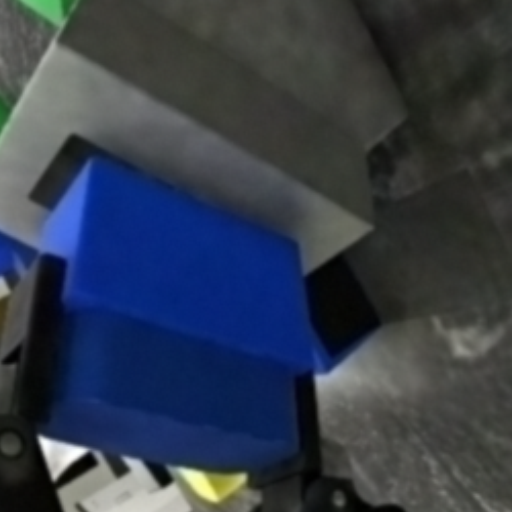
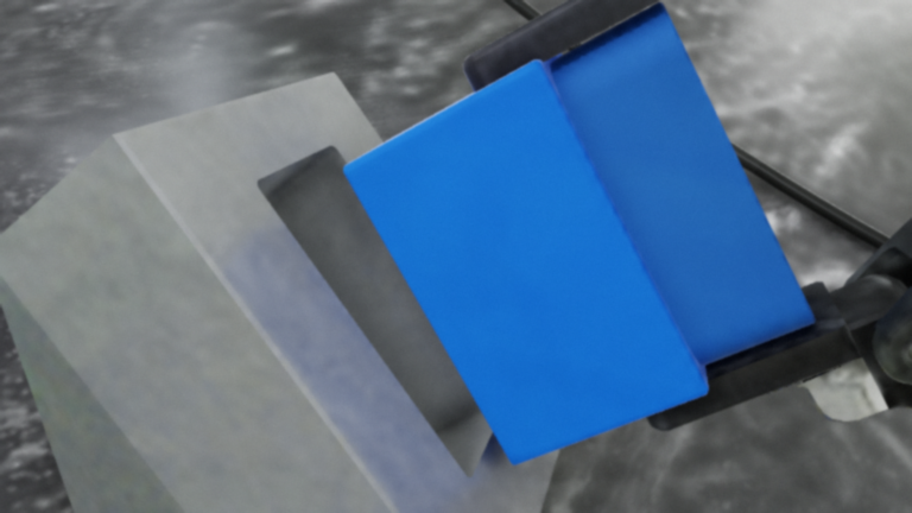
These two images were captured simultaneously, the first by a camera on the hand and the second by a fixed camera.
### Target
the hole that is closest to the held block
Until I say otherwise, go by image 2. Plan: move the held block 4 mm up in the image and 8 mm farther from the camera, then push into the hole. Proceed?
No. That move goes the wrong way. Tilt the held block's rear end 6° up in the image and 4° closer to the camera, pivoting on its leading end. Shift the held block 4 mm up in the image and 8 mm closer to the camera. Then push it straight in.
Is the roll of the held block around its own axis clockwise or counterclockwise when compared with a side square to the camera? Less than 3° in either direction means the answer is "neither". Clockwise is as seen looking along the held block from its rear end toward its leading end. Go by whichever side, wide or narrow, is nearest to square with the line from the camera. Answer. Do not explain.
counterclockwise
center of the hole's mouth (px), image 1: [148, 220]
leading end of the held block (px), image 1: [173, 234]
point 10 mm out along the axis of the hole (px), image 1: [142, 247]
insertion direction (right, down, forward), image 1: [0.17, -0.69, 0.70]
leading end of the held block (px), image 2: [450, 293]
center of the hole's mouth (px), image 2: [397, 300]
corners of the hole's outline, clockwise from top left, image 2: [254, 181], [333, 144], [509, 394], [470, 481]
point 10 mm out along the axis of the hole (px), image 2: [437, 275]
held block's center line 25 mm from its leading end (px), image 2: [564, 240]
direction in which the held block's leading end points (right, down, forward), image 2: [-0.85, 0.41, 0.34]
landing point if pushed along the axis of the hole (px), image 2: [423, 309]
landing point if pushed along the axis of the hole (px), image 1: [176, 216]
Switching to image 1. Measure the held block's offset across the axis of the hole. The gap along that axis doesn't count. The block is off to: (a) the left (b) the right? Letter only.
b
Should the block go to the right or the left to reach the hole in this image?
The left
